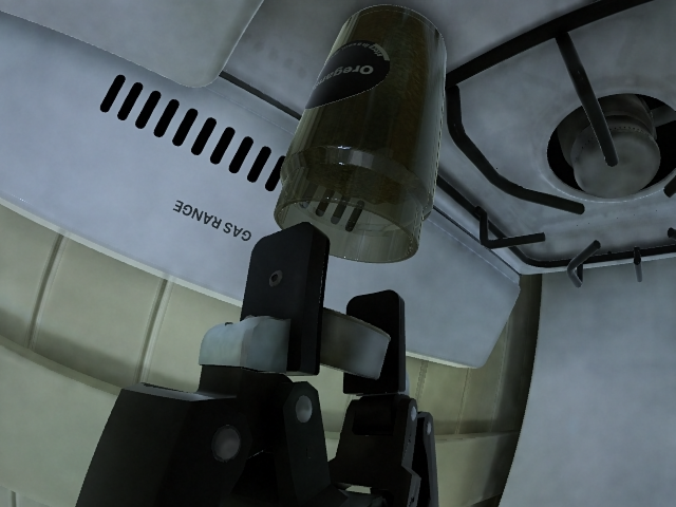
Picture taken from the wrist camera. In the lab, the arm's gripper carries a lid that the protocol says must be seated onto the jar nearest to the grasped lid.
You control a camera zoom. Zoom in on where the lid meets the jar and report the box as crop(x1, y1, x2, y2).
crop(190, 160, 440, 410)
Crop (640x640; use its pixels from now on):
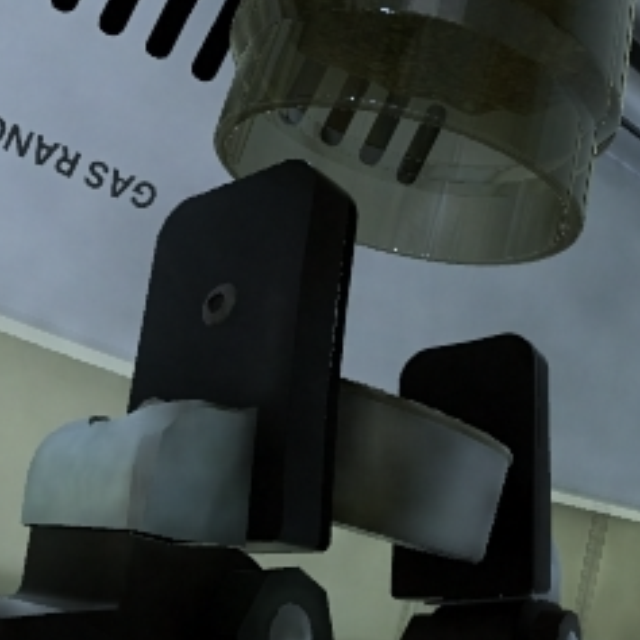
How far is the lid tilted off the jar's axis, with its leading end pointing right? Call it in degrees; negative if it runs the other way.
+3
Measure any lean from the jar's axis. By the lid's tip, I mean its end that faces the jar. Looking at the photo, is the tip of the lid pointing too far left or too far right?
It's pointing too far right.
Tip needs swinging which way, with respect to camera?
Toward the camera.
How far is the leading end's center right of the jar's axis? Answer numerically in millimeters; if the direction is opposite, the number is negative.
-0.6
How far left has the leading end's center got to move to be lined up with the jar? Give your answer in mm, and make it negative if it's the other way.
-0.6
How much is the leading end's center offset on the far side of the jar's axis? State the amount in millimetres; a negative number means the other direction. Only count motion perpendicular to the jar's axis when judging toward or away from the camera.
+20.5
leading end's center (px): (333, 409)
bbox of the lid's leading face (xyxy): [159, 339, 513, 462]
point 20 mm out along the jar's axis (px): (346, 380)
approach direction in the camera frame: [0.24, -0.92, 0.31]
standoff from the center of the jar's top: 21.1 mm
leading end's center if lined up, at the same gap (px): (344, 390)
